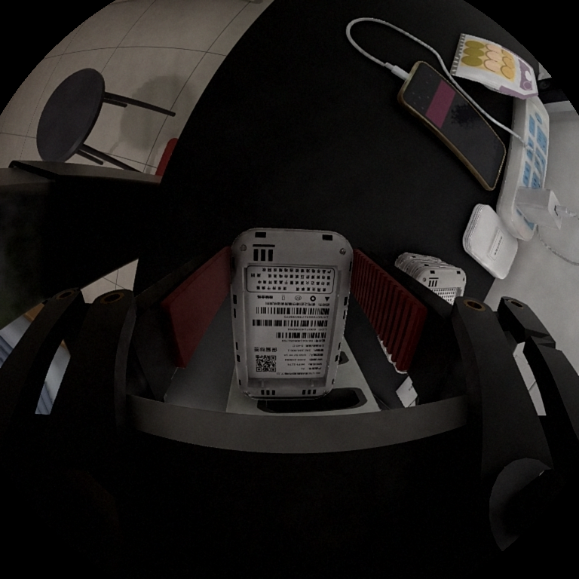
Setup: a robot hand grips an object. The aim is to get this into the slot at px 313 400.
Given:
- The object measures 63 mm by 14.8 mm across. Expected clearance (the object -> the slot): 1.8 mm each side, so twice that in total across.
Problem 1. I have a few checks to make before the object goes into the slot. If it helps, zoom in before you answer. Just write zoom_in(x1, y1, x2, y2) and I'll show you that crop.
zoom_in(120, 140, 430, 450)
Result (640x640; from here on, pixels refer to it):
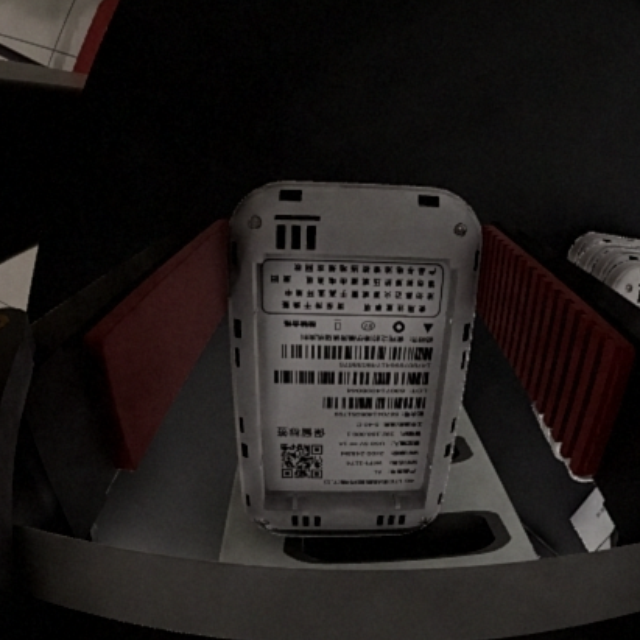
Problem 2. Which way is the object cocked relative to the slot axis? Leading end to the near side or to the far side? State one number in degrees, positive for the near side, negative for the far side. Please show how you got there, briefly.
If it were straight, the object would be seen about 43° from end-on
It's seen about 45° from end-on
Its tail end leans 45 - 43 = 2° to the far side, so its leading end points to the near side
=> 2
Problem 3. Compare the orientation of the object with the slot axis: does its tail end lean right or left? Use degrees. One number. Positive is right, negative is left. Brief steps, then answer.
Leading end at [341, 528]
50 mm back along its center line: [348, 400]
If it were straight, that would be at [346, 403]
The difference has a component of 1.2 px right
At about 3.59 px/mm, that's 1.2 / 3.59 = 0.3 mm
Its tail end leans asin(0.3 / 50) = 0° that way
=> 0
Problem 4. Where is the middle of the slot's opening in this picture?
[399, 537]
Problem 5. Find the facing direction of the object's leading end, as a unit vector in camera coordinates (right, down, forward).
[-0.04, 0.95, 0.32]
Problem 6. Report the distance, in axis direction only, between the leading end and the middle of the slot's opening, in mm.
4.2 mm
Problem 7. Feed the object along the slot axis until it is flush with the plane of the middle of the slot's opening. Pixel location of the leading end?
[341, 536]
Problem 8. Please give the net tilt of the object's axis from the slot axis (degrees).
2°
